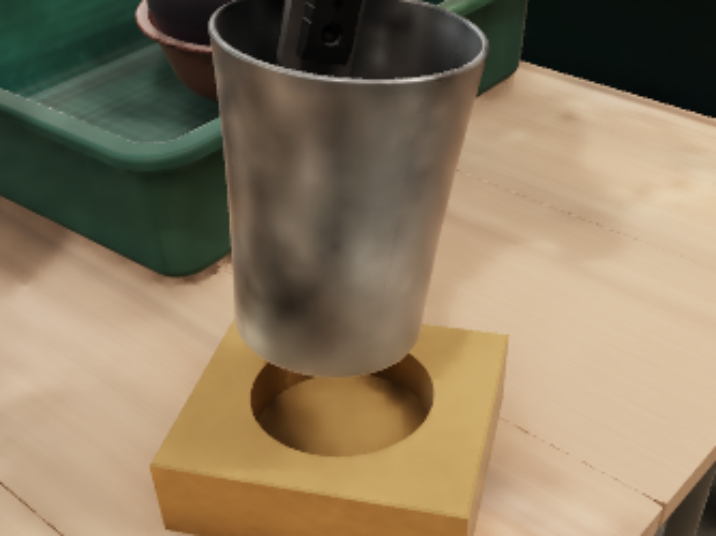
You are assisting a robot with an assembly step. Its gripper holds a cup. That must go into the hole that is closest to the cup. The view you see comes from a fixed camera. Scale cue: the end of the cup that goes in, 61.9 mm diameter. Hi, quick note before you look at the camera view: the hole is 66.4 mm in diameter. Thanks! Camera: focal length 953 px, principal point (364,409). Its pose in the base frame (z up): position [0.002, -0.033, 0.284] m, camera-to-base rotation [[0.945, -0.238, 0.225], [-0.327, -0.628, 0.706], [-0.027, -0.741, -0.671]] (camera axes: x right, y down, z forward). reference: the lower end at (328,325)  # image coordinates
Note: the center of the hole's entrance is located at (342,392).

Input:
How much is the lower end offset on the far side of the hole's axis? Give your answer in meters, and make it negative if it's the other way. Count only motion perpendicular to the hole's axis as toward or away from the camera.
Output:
-0.0085

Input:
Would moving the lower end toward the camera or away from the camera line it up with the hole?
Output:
Away

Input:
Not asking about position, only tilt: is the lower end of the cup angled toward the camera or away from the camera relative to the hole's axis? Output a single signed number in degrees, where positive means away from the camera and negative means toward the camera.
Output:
-2

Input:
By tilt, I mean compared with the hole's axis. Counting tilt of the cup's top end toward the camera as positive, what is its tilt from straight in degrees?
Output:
-2°

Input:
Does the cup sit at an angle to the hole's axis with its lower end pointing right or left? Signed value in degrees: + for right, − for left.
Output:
-6

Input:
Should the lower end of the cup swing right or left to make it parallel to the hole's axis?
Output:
Right

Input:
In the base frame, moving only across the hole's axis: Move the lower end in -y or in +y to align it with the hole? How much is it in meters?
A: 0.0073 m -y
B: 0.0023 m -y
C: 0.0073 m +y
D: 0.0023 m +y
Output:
C

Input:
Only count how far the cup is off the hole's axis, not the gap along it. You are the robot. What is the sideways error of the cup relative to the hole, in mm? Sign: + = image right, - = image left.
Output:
-3.4 mm

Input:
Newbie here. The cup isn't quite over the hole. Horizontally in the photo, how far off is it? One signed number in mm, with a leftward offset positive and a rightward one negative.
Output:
+3.4 mm

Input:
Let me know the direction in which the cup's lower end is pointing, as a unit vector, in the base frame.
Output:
[-0.11, -0.01, -0.99]

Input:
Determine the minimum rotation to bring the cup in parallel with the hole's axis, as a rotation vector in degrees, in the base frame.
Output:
[1, -6, 0]

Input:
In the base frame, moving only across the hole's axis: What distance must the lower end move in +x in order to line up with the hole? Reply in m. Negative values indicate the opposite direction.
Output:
0.0056

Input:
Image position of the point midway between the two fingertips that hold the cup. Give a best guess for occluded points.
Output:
(309,44)

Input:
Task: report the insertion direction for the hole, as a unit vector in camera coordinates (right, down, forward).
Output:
[0.03, 0.74, 0.67]

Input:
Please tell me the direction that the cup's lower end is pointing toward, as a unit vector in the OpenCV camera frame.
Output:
[-0.08, 0.77, 0.63]

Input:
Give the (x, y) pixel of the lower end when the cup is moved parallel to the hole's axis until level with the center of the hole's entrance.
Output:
(333,408)
